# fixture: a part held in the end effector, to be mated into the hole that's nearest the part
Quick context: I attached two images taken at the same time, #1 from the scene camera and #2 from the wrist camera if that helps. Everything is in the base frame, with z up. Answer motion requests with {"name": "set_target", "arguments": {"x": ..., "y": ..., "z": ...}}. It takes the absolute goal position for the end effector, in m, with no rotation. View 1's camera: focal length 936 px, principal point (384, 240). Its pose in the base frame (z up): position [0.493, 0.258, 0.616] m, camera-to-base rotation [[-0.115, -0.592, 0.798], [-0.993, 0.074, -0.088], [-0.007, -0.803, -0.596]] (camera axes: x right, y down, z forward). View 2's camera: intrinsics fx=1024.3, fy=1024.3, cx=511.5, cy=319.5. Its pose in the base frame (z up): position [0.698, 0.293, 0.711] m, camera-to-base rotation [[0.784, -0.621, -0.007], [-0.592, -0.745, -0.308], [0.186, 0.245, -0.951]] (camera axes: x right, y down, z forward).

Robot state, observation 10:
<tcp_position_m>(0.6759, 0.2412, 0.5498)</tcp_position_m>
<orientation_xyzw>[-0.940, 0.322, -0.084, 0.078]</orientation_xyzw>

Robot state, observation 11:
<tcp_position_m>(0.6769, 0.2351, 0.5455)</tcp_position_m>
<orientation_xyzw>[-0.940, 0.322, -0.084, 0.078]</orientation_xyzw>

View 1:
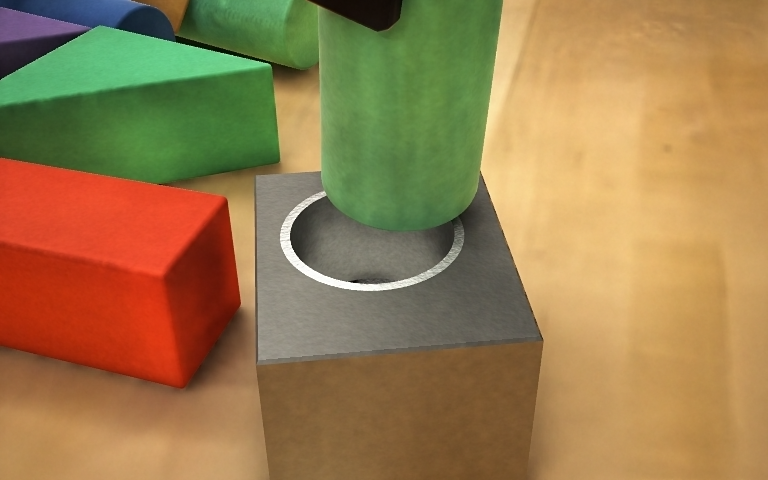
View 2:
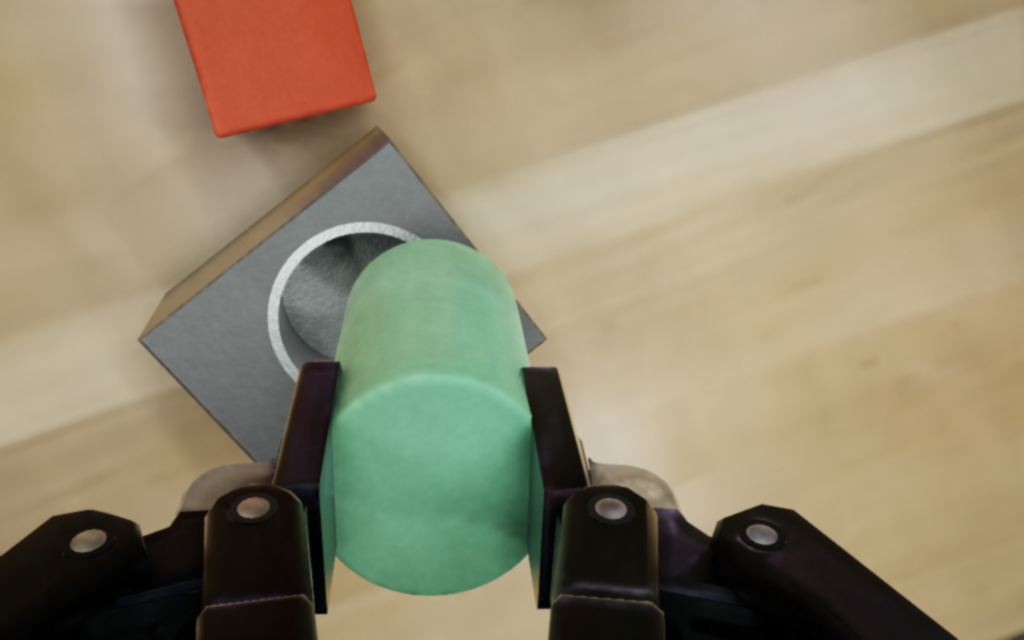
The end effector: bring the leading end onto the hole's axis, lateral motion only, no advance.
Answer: {"name": "set_target", "arguments": {"x": 0.6653, "y": 0.2432, "z": 0.5455}}
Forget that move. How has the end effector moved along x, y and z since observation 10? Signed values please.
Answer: (0.0010, -0.0061, -0.0043)
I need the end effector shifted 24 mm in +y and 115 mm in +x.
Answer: {"name": "set_target", "arguments": {"x": 0.7919, "y": 0.2591, "z": 0.5455}}
